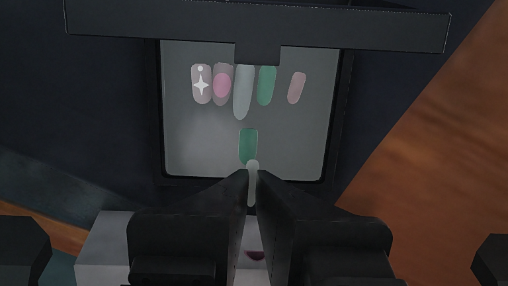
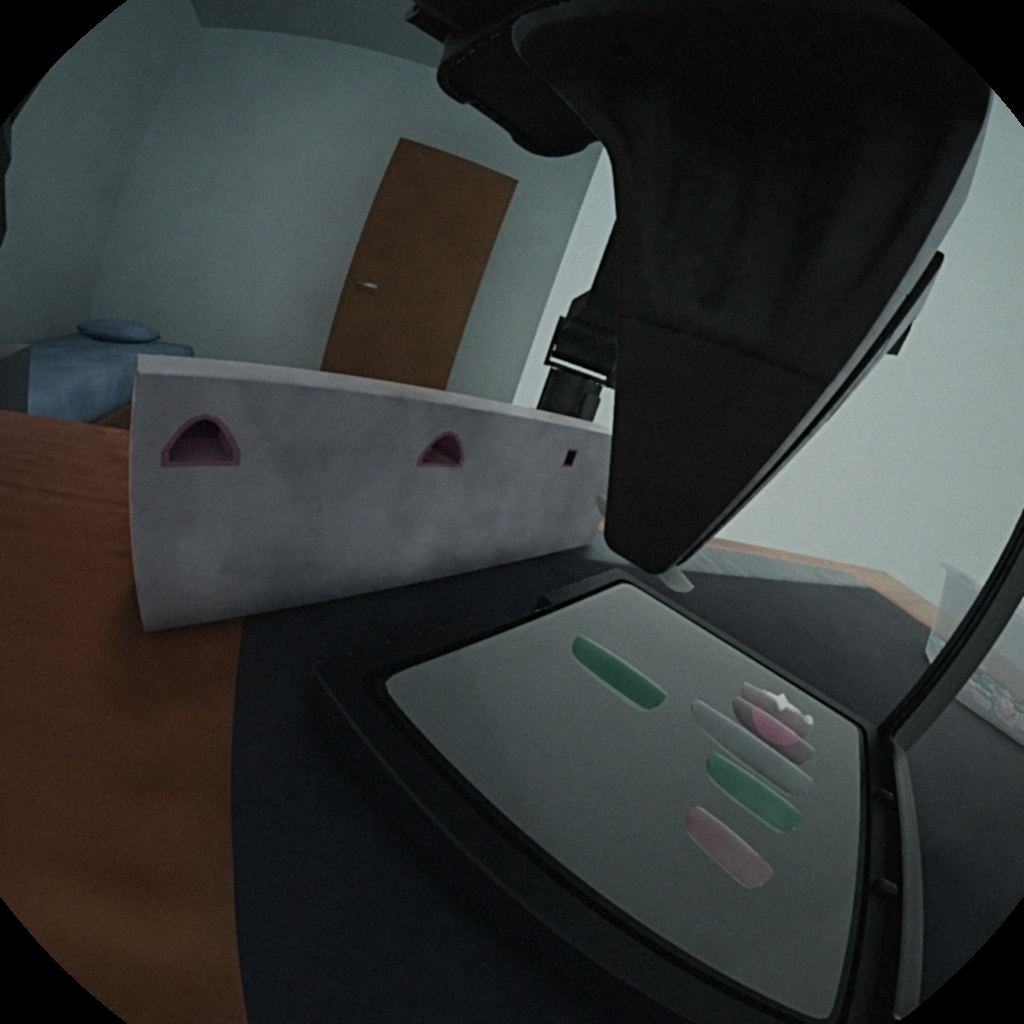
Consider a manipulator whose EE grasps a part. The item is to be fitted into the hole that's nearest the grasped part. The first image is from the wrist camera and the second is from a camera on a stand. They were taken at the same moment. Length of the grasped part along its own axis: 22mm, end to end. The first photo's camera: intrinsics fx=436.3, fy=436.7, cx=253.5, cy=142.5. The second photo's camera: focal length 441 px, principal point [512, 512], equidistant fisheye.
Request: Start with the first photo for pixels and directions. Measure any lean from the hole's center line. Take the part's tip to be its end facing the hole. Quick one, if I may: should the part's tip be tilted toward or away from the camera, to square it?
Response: Away
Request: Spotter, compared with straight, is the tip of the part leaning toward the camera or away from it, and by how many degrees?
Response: Toward the camera, 16°
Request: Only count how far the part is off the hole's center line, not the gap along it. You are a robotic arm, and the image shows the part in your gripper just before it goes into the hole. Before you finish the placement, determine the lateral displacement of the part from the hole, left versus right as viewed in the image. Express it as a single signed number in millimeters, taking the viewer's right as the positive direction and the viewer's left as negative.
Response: -5 mm
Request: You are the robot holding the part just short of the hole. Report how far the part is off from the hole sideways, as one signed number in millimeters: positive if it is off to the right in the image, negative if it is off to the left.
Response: -5 mm
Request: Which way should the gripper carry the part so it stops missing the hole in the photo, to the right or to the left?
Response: It should carry it to the right.
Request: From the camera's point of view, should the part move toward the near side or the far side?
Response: Toward the far side.
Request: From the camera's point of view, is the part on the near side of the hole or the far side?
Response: The near side.
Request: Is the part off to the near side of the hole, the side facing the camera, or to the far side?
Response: near
